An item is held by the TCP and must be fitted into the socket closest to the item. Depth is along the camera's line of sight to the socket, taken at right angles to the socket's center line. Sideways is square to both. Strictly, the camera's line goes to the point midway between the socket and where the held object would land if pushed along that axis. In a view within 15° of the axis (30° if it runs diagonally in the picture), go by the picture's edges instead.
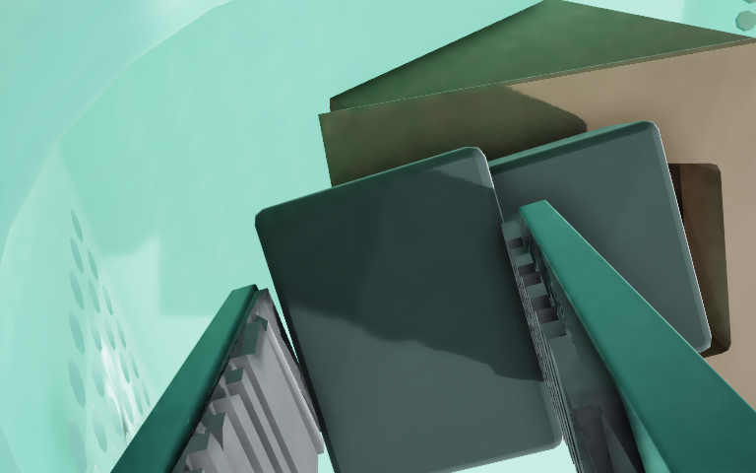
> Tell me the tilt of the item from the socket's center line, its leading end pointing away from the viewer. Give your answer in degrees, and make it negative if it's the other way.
4.8
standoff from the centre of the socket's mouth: 4.6 mm

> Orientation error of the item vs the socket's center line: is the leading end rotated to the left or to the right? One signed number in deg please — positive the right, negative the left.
-2.1

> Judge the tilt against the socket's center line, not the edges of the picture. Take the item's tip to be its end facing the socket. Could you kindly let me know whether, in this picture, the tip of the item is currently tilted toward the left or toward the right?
The tip is tilted toward the left.
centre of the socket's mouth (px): (562, 281)
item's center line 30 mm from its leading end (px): (494, 294)
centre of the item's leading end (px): (483, 261)

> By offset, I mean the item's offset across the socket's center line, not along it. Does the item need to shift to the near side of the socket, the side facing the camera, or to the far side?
far

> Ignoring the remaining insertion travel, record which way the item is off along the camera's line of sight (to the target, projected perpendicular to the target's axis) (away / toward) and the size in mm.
Toward, 11.5 mm

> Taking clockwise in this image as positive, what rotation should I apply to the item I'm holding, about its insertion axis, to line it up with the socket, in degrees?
+7.7°

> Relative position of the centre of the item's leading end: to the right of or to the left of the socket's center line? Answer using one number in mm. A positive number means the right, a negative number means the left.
-13.0
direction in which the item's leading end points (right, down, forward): [0.10, -0.13, 0.99]
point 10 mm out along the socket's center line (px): (571, 296)
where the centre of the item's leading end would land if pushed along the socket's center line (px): (481, 256)
